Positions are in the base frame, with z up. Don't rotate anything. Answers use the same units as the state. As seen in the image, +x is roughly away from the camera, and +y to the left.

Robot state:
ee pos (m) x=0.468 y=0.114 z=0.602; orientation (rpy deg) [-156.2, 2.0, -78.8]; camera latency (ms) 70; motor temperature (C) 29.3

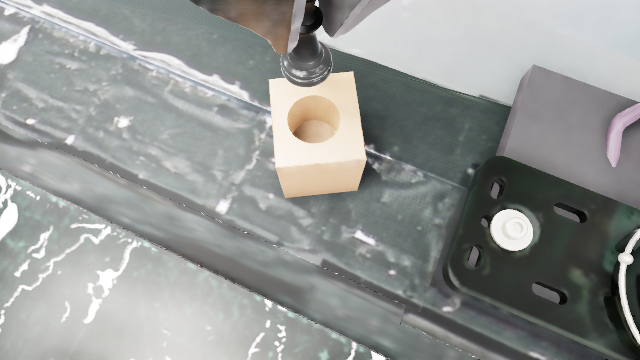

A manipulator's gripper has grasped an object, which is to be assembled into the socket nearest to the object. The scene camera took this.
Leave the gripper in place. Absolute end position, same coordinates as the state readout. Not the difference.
x=0.468 y=0.114 z=0.602
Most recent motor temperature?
29.3 C
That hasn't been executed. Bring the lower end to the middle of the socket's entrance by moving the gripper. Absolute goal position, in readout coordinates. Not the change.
x=0.460 y=0.113 z=0.573
